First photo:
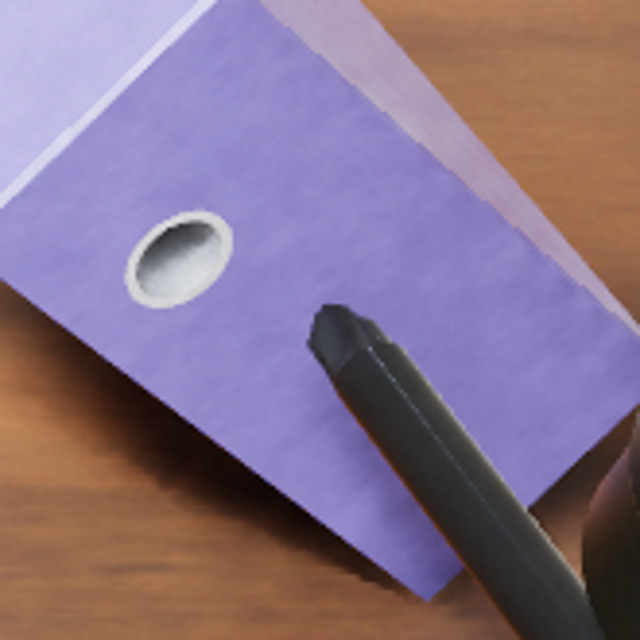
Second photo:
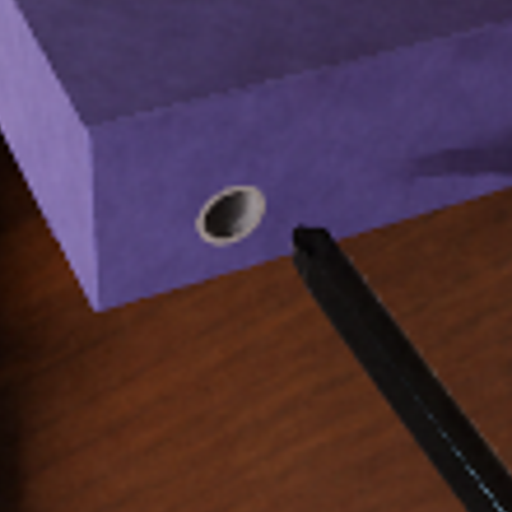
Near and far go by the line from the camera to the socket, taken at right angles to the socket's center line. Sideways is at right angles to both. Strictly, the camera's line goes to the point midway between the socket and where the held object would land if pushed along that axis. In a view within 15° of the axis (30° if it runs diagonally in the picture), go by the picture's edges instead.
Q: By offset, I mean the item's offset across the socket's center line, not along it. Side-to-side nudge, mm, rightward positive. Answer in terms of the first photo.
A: -5.0 mm

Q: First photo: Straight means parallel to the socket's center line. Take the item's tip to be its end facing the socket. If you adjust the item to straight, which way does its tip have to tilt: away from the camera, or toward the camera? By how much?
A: Away from the camera, 2 degrees
